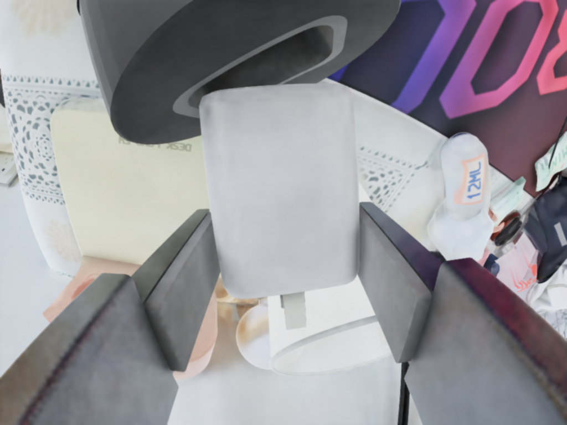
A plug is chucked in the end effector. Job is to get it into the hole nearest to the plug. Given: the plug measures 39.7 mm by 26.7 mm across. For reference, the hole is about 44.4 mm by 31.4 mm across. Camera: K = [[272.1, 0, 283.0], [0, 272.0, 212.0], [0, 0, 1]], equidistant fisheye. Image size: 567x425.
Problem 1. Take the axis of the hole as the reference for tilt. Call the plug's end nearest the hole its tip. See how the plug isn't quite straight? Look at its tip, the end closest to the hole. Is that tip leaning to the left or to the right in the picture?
Right
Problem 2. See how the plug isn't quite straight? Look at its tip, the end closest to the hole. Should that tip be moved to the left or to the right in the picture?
Left
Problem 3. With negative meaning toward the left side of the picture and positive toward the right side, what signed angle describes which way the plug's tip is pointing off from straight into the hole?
+22°
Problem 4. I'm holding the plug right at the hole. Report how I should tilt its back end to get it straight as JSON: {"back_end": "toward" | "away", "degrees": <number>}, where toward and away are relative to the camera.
{"back_end": "toward", "degrees": 3}
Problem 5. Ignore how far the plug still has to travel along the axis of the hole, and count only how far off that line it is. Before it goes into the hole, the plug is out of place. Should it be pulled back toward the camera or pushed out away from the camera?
Pushed out
